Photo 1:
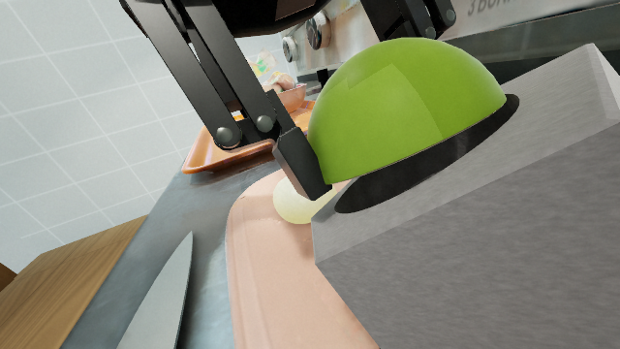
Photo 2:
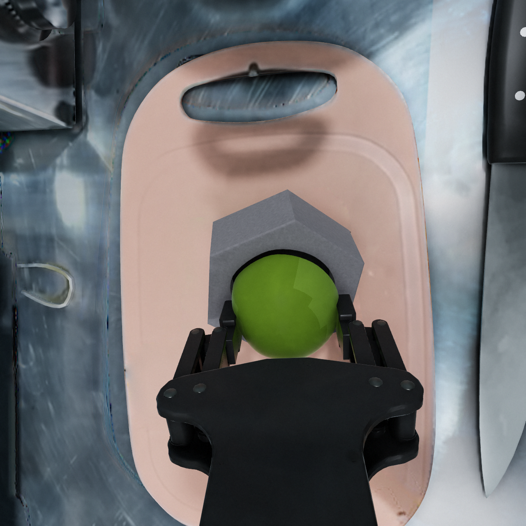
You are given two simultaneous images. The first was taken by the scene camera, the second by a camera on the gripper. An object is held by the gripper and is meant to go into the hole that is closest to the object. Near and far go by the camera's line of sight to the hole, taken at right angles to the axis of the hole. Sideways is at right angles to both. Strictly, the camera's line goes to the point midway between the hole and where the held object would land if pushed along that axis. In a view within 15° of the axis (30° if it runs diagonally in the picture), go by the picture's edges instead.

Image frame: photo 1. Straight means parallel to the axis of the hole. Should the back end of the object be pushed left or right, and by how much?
Left, 11.1°
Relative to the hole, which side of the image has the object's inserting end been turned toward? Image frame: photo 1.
Left
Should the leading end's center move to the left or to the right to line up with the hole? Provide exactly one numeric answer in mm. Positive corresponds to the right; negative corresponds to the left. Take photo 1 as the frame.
1
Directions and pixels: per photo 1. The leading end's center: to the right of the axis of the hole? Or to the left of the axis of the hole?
Left
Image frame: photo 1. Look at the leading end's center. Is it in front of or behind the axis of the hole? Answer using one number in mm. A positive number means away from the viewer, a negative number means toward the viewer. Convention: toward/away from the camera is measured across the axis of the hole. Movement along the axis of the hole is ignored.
0
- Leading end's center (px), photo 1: (391, 145)
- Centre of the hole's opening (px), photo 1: (404, 159)
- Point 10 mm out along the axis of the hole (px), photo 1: (384, 134)
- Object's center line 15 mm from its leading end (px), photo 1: (370, 103)
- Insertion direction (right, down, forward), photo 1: [0.61, 0.79, -0.01]
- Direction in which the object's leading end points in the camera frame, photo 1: [0.47, 0.88, 0.08]
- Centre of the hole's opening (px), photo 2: (283, 295)
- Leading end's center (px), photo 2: (285, 303)
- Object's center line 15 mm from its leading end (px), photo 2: (283, 321)
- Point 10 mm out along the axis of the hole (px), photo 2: (285, 308)
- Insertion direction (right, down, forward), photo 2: [-0.06, -0.56, 0.83]
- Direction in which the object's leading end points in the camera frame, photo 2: [0.11, -0.47, 0.88]
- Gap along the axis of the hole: 6 mm
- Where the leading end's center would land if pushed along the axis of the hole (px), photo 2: (284, 296)
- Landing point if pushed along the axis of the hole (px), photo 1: (402, 160)
